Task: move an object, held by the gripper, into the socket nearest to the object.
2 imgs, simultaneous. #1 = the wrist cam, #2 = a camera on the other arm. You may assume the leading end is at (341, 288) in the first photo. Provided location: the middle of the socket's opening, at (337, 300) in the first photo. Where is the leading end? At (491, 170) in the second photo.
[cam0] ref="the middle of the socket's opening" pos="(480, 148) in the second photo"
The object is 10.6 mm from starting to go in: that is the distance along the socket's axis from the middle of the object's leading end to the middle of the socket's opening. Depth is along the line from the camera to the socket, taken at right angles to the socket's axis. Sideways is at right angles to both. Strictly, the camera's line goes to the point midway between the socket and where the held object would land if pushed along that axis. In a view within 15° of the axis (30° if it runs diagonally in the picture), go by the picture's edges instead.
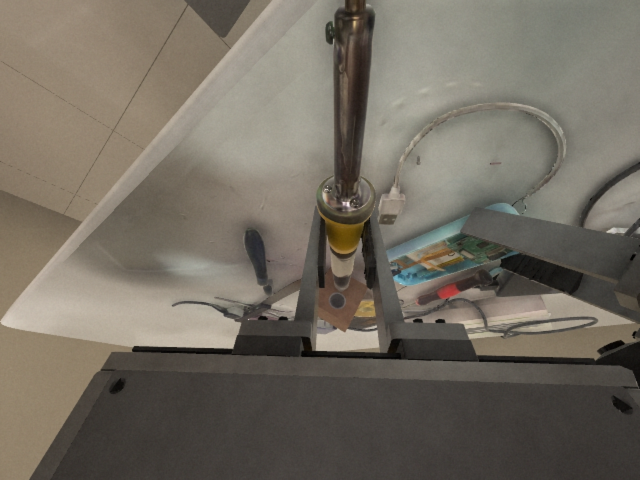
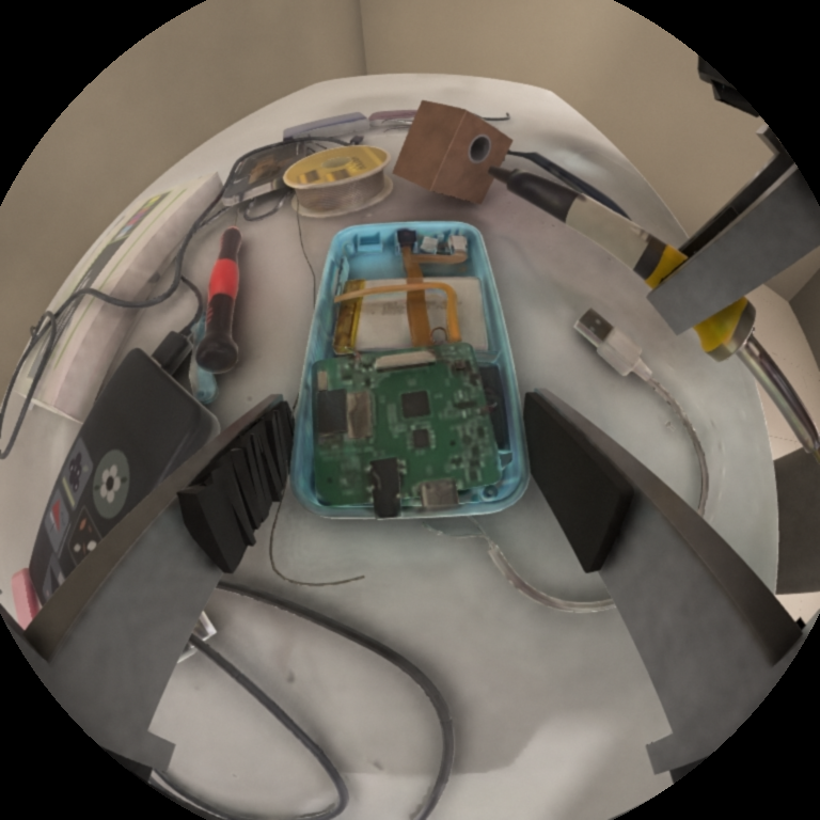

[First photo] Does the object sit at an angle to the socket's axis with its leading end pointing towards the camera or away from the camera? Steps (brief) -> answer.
Leading end at (341, 288)
50 mm back along its center line: (342, 265)
If it were straight, that would be at (349, 264)
The difference has a component of 2.4 px towards the camera
At about 1.11 px/mm, that's 2.4 / 1.11 = 2.2 mm
Its tail end leans asin(2.2 / 50) = 3° that way, so its leading end points away from the camera
=> Away

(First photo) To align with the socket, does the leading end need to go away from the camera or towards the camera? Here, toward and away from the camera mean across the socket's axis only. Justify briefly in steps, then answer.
The first photo: leading end at (341, 288), socket at (337, 300)
The second photo: leading end at (491, 170), socket at (480, 148)
Let g be the gap along the axis, d the offset away from the first photo's camera, and s the offset to the right in the first photo
s ≈ -0.2 mm
In the first photo it looks 11.7 mm out along the axis: 0.35 g + 0.94 d = 11.7
In the second photo it looks 9.0 mm out along the axis: 0.79 g + 0.05 d - 0.6 s = 9.0
Solving: g = 10.7 mm, d = 8.5 mm
=> Towards

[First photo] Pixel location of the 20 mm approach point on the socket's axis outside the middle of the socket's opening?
(339, 293)

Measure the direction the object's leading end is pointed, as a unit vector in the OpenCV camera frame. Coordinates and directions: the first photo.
[0.05, 0.54, 0.84]

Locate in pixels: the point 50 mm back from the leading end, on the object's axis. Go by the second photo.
(584, 215)

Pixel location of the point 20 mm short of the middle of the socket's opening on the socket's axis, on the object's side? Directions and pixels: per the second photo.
(512, 162)

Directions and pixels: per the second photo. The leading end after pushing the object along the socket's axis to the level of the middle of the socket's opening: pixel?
(475, 163)

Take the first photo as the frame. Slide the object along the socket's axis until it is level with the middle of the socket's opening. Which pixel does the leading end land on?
(339, 292)

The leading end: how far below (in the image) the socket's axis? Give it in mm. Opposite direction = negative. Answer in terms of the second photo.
8.4

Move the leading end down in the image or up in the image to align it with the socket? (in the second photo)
Up

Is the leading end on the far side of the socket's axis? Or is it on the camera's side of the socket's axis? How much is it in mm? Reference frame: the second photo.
Far side, 1.2 mm

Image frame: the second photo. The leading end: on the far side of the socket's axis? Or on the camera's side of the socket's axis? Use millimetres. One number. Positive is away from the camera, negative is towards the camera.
1.2
